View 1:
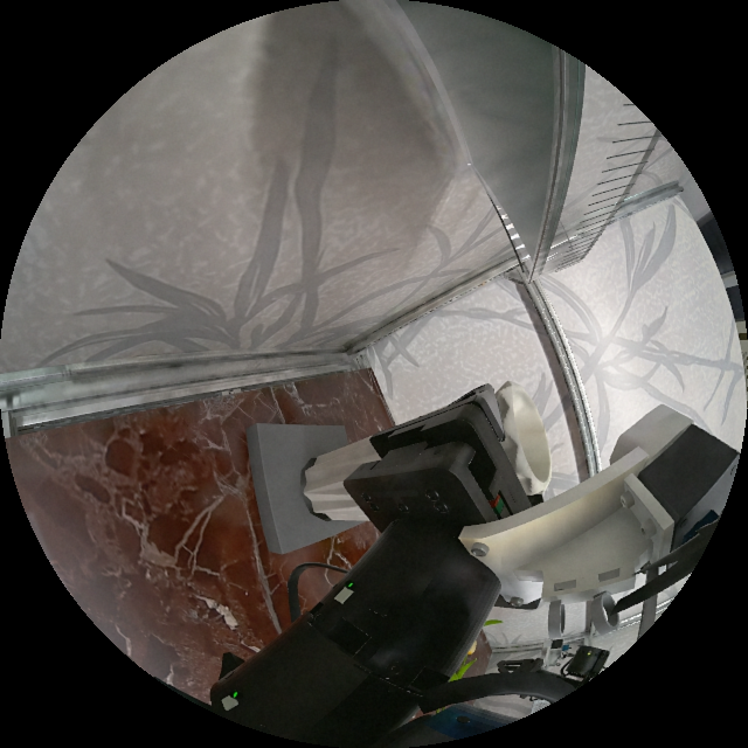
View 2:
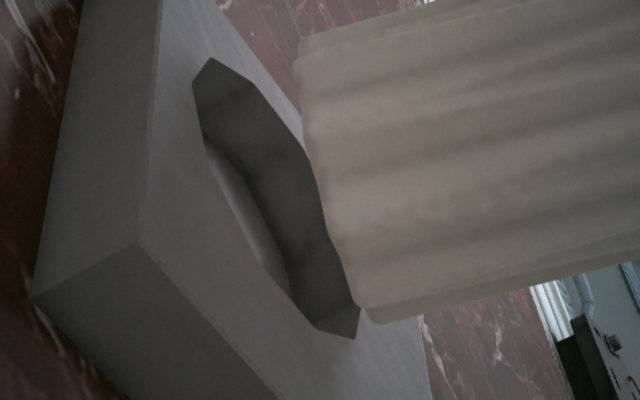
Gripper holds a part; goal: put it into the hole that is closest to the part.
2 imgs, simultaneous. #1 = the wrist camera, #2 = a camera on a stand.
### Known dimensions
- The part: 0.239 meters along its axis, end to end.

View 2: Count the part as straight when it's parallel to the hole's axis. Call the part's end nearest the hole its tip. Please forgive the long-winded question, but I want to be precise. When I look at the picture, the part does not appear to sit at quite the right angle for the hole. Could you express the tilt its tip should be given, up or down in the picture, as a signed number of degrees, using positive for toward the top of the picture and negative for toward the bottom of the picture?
-13°
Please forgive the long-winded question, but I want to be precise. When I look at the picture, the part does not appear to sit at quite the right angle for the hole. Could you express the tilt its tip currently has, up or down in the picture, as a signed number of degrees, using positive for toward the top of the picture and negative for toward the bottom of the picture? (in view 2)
+13°
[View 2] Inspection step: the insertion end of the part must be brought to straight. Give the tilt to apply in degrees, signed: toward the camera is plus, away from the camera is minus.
-8°
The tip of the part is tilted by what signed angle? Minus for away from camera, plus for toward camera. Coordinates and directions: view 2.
+8°
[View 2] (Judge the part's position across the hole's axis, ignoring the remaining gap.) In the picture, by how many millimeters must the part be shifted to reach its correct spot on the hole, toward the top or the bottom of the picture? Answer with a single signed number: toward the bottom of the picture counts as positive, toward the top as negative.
-3.2 mm
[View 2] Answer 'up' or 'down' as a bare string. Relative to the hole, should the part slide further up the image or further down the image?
up
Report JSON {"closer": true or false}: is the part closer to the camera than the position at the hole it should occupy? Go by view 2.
{"closer": false}
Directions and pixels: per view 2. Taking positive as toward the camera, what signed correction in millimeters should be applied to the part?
+1.7 mm
